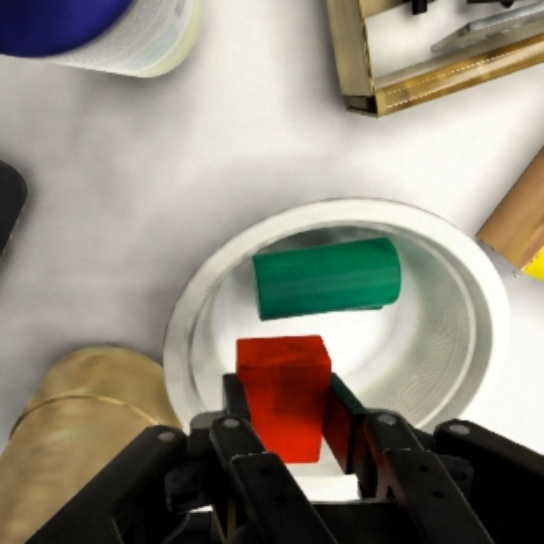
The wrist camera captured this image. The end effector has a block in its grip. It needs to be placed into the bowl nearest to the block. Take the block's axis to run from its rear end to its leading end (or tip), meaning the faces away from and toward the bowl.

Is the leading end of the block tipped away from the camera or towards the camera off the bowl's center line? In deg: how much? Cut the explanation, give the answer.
0°
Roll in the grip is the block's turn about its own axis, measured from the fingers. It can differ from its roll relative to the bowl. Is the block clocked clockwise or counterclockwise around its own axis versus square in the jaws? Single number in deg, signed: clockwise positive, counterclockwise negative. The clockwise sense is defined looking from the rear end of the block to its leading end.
-2
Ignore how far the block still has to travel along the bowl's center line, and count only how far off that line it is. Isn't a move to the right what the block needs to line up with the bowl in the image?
Yes
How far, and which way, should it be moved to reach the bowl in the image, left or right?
25.3 mm right
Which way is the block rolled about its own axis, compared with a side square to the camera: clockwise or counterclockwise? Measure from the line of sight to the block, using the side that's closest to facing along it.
clockwise
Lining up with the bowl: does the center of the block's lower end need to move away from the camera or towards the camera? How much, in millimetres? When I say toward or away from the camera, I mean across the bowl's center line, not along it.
13.7 mm away
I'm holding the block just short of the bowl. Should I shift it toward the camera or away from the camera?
I should shift it away from the camera.
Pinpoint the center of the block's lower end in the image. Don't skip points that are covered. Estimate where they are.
(275, 386)
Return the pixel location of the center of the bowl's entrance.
(331, 371)
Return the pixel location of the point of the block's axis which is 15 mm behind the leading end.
(279, 409)
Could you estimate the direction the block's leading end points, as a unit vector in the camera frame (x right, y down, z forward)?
[0.00, -0.46, 0.89]
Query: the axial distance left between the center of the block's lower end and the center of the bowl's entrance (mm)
18.6
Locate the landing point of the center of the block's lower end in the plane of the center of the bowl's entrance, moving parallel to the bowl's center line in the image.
(270, 361)
